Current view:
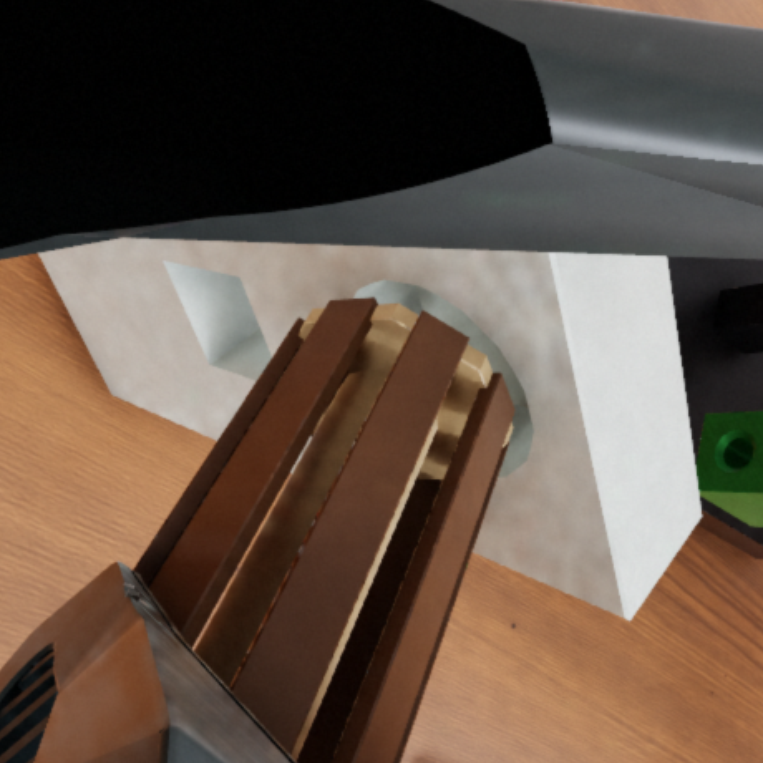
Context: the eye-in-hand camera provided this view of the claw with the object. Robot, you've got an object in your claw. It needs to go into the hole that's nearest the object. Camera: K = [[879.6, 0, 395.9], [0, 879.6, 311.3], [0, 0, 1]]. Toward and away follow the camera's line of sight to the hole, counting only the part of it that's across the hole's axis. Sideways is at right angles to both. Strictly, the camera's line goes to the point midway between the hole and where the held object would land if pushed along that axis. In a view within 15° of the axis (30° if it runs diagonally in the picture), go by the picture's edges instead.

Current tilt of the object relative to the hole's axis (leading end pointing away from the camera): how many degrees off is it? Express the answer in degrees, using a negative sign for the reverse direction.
10
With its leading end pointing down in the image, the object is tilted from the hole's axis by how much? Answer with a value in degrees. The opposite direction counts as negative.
-17
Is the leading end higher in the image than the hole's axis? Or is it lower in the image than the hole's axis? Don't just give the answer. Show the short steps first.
Leading end at (395, 392), hole at (432, 383)
Gap along the axis ≈ 9.6 mm
Pushed straight in, it lands at (429, 362)
Its miss has a component of 17.8 px up in the image
Scale that way ≈ 5.39 px/mm
Offset = 17.8 / 5.39 = 3.3 mm
Final answer: Higher
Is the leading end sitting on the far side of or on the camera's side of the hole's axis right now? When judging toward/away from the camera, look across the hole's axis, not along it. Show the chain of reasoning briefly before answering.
Leading end at (395, 392), hole at (432, 383)
Gap along the axis ≈ 9.6 mm
Pushed straight in, it lands at (429, 362)
Its miss has a component of 11.7 px towards the camera
Scale that way ≈ 2.97 px/mm
Offset = 11.7 / 2.97 = 3.9 mm
Final answer: Camera's side
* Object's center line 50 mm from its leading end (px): (273, 643)
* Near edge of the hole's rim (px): (488, 334)
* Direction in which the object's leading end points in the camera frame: [0.34, -0.63, 0.70]
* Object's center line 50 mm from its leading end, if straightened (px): (175, 587)
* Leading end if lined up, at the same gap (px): (399, 413)
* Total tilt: 20°
